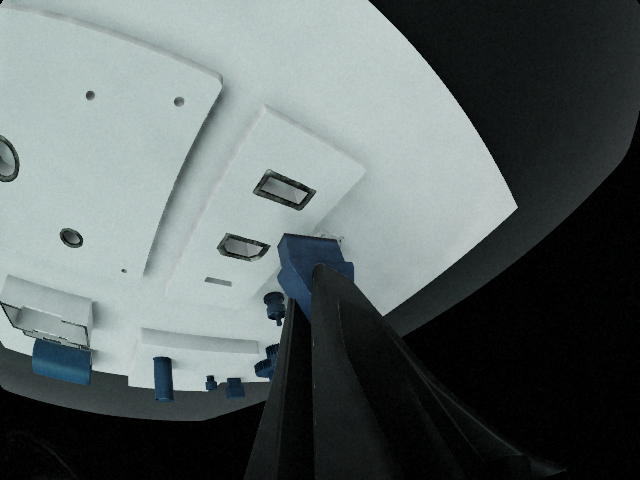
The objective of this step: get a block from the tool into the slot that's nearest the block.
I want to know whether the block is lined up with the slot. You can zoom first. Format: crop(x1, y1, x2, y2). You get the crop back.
crop(230, 90, 420, 280)
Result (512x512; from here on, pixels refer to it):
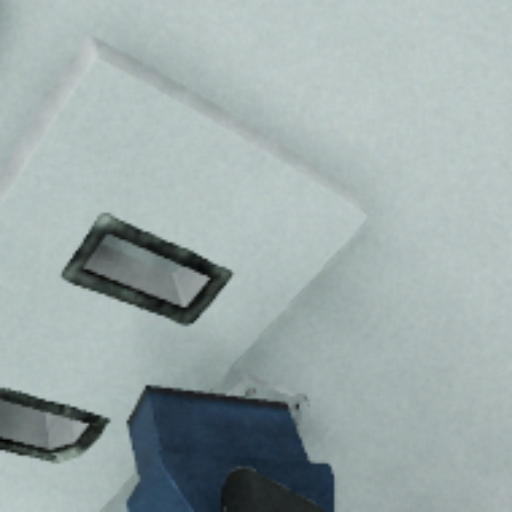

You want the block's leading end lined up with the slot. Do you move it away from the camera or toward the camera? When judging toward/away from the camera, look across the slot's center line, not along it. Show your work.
Leading end at [208, 412], slot at [149, 275]
Gap along the axis ≈ 30.5 mm
Pushed straight in, it lands at [158, 253]
Its miss has a component of 17.9 px toward the camera
Scale that way ≈ 5.28 px/mm
Offset = 17.9 / 5.28 = 3.4 mm
=> Away

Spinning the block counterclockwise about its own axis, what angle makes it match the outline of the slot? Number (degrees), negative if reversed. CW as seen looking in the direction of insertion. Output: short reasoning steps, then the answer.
Across its leading end, its midline runs from [136, 404] to [274, 419]
Matched to the slot, that would run from [144, 392] to [266, 429]
So it's rolled about 12° counterclockwise
=> -12

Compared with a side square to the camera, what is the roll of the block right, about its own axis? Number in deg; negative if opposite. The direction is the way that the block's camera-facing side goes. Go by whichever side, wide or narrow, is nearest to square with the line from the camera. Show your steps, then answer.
Across its leading end, its midline runs from [136, 404] to [274, 419]
Square to the camera, that would run from [133, 435] to [284, 389]
So it's rolled about 36° right
=> 36

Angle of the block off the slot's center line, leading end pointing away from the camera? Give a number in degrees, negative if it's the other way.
-2

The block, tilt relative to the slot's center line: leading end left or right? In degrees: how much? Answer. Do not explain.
Right, 1°
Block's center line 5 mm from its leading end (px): [219, 446]
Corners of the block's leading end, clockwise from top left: [146, 384], [287, 402], [262, 435], [126, 422]
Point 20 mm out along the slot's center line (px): [177, 371]
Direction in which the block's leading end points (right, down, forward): [-0.26, -0.76, 0.60]
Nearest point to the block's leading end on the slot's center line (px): [196, 434]
